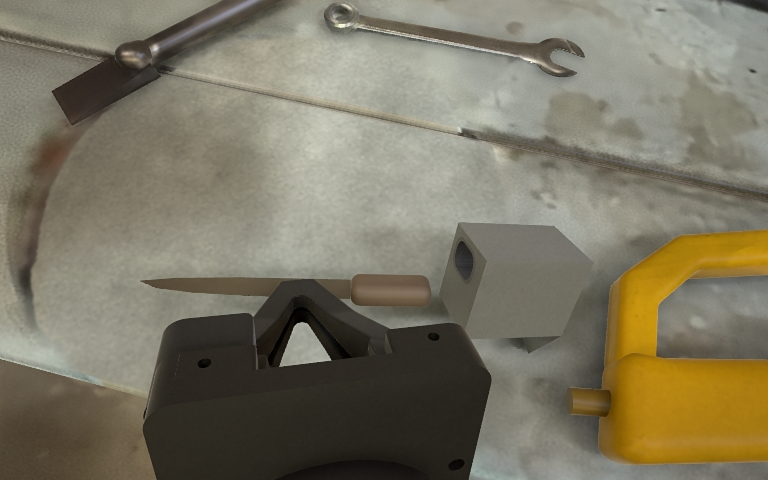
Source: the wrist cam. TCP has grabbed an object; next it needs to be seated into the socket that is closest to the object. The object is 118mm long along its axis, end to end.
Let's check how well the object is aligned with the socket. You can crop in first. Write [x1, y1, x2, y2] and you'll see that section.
[270, 170, 500, 400]
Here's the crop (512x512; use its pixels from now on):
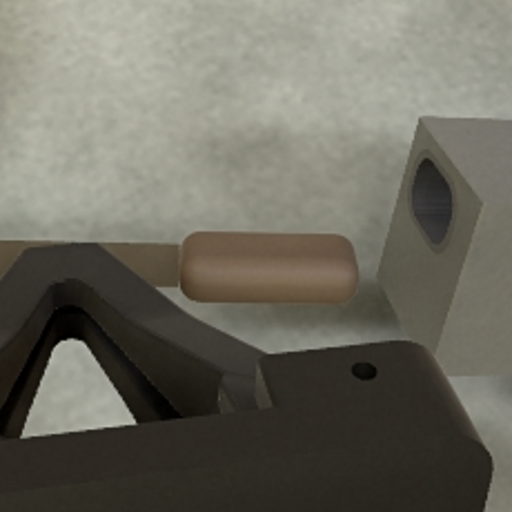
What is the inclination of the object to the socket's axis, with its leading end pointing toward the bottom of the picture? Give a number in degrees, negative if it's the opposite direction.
1
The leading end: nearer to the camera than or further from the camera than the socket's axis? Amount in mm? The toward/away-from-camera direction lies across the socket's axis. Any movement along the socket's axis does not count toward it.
Further, 15.7 mm
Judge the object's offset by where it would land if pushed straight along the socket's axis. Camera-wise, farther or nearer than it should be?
Farther
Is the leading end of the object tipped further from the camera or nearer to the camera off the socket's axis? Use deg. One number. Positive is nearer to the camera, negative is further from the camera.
13
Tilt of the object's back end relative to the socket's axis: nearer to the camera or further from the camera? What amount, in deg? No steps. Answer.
Further, 13°
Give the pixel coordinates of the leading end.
(356, 269)
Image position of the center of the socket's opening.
(431, 201)
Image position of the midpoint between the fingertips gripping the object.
(61, 260)
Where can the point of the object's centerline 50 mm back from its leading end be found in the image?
(86, 263)
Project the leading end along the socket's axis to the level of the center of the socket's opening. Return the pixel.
(395, 269)
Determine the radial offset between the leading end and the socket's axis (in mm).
20.0 mm
